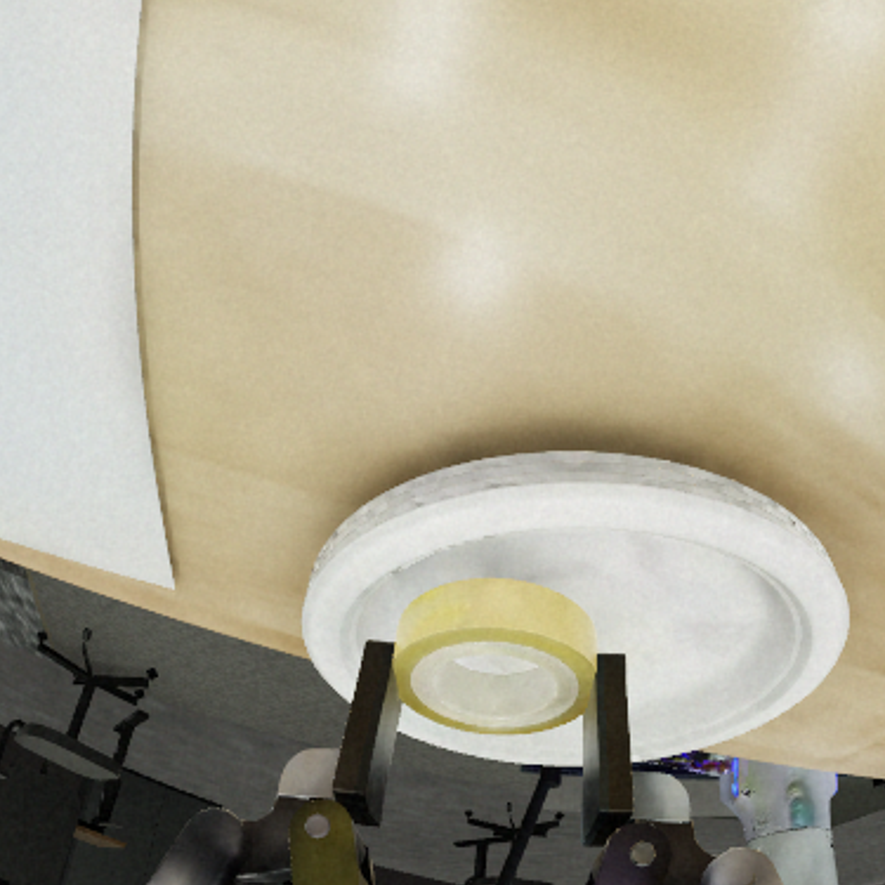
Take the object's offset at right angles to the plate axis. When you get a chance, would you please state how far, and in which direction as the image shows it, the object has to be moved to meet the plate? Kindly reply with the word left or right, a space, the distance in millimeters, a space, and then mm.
right 20.9 mm
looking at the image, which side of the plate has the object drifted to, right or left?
left
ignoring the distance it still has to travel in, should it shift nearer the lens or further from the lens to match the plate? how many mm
further from the lens, 34.0 mm
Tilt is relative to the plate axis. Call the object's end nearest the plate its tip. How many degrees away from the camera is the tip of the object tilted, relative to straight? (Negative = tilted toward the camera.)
5°
